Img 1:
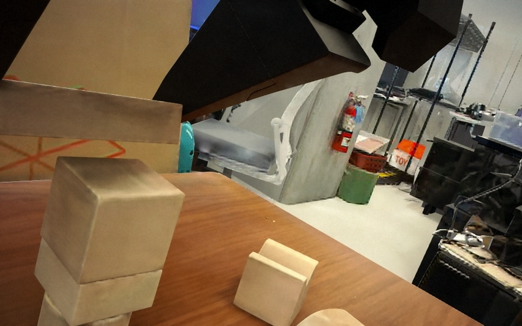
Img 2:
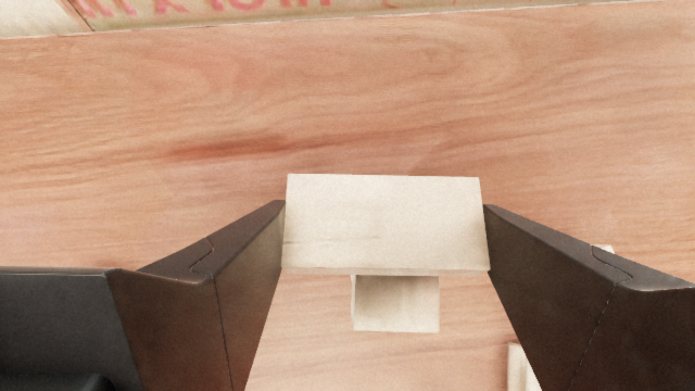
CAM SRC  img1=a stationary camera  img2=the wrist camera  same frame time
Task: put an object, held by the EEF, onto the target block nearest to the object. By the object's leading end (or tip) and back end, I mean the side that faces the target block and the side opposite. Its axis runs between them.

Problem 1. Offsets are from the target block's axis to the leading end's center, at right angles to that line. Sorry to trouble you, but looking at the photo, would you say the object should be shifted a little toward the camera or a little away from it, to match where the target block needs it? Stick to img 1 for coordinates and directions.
toward

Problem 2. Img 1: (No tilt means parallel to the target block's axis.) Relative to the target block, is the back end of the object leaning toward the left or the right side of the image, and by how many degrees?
Toward the left side, 7 degrees

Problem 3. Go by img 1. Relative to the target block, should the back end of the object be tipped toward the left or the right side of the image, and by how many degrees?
Toward the right side, 7 degrees

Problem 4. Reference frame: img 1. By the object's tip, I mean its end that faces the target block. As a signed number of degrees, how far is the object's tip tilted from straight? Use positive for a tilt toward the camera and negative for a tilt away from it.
+11°

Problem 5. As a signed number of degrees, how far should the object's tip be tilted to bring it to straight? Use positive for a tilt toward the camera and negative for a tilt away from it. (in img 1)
-11°

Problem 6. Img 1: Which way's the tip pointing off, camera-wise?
Toward the camera.

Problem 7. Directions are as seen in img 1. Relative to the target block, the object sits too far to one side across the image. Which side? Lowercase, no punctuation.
left

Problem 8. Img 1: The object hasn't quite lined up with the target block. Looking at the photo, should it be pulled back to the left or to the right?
It should be pulled back to the right.
